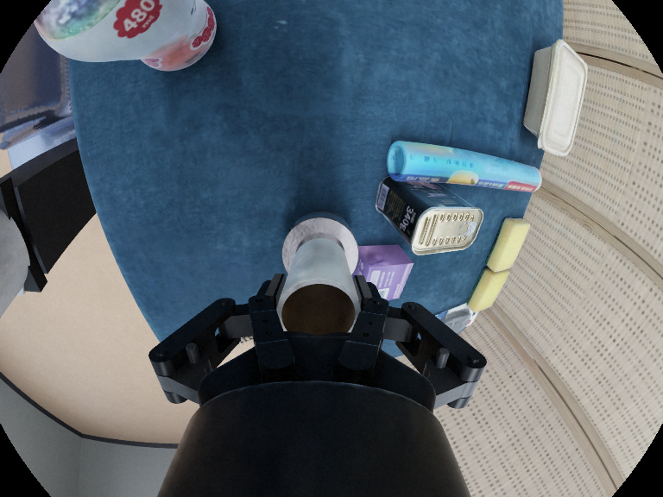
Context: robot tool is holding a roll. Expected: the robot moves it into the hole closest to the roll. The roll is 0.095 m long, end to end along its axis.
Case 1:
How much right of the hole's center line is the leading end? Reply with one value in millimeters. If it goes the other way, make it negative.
0.0

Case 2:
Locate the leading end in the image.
[319, 262]

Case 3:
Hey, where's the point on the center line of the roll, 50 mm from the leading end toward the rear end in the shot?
[319, 284]

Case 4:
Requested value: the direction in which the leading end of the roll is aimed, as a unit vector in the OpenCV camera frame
[-0.03, -0.26, 0.97]

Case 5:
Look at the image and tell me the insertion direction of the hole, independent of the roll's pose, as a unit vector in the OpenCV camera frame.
[-0.03, -0.27, 0.96]

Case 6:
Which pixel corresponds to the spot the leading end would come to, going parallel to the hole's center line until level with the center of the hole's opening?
[320, 252]

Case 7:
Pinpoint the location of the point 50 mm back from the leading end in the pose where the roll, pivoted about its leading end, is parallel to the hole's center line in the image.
[319, 285]
